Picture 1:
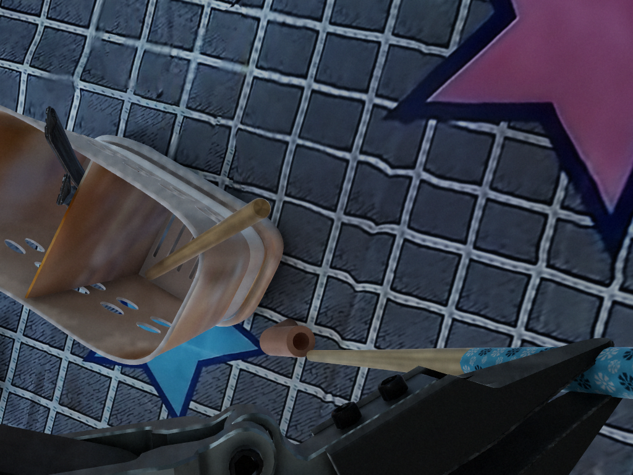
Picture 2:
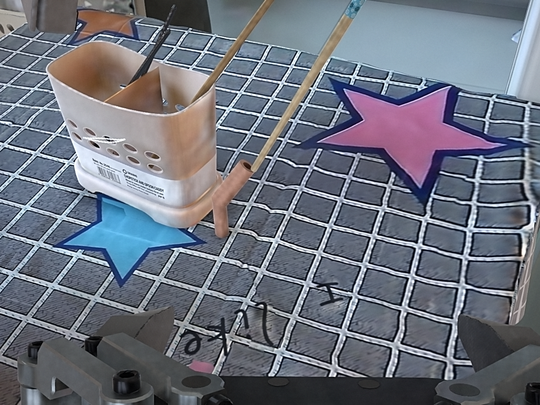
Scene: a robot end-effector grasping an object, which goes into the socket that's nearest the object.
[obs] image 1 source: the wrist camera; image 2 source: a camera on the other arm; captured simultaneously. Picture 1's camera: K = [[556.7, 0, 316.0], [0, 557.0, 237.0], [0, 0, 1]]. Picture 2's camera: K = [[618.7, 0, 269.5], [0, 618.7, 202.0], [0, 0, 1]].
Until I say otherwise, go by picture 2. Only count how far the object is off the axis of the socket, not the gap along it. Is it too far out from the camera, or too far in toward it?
Too far in toward the camera, 6 mm.
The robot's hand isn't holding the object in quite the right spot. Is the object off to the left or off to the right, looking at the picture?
It's off to the right.
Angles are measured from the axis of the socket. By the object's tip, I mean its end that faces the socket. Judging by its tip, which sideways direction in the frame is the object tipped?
Right
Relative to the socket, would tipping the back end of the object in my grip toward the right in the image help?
Yes
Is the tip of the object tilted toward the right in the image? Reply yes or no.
yes
